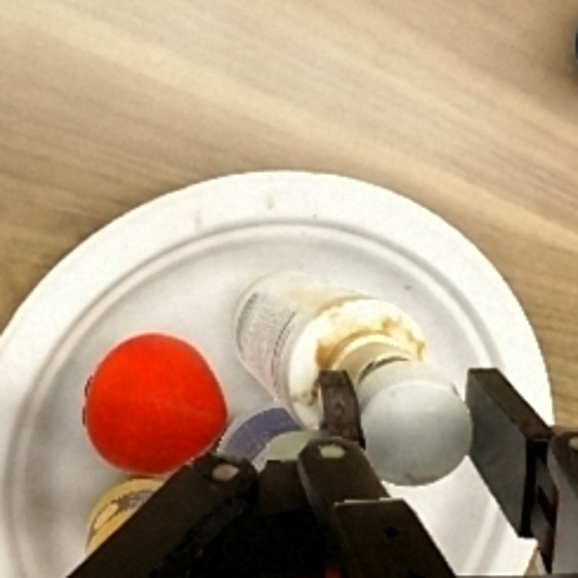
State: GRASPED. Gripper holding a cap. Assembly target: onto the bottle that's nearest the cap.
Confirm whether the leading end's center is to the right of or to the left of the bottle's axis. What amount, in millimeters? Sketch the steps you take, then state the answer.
Leading end at [404, 413], bottle at [392, 395]
Gap along the axis ≈ 5.4 mm
Pushed straight on, it lands at [394, 406]
Its miss has a component of 2.6 px to the right
Scale that way ≈ 3.8 px/mm
Offset = 2.6 / 3.8 = 0.7 mm
Final answer: 0.7 mm right
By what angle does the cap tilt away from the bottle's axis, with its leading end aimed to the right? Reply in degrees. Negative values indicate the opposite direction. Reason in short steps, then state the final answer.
Leading end at [404, 413]
10 mm back along its center line: [413, 433]
If it were straight, that would be at [424, 426]
The difference has a component of 9.3 px to the left
At about 4.12 px/mm, that's 9.3 / 4.12 = 2.3 mm
Its tail end leans asin(2.3 / 10) = 13° that way, so its leading end points to the right
Final answer: +13
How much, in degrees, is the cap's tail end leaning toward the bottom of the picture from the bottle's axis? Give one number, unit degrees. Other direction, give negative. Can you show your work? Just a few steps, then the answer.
Leading end at [404, 413]
10 mm back along its center line: [413, 433]
If it were straight, that would be at [424, 426]
The difference has a component of 5.9 px toward the bottom of the picture
At about 4.31 px/mm, that's 5.9 / 4.31 = 1.4 mm
Its tail end leans asin(1.4 / 10) = 8° that way, so its leading end points toward the top of the picture
Final answer: +8
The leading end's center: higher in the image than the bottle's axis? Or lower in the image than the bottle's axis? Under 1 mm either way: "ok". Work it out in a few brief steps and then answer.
Leading end at [404, 413], bottle at [392, 395]
Gap along the axis ≈ 5.4 mm
Pushed straight on, it lands at [394, 406]
Its miss has a component of 11.5 px toward the bottom of the picture
Scale that way ≈ 3.98 px/mm
Offset = 11.5 / 3.98 = 2.9 mm
Final answer: Lower
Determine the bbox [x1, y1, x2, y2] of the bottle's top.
[351, 352, 432, 437]
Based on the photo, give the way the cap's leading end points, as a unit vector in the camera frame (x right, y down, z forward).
[-0.02, -0.27, 0.96]
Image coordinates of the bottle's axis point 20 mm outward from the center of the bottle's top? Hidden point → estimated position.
[431, 421]
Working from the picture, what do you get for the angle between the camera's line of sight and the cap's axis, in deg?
28
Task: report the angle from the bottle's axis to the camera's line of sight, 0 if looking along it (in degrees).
30
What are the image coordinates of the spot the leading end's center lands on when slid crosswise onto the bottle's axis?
[402, 401]
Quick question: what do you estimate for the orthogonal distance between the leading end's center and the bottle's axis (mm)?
3.0
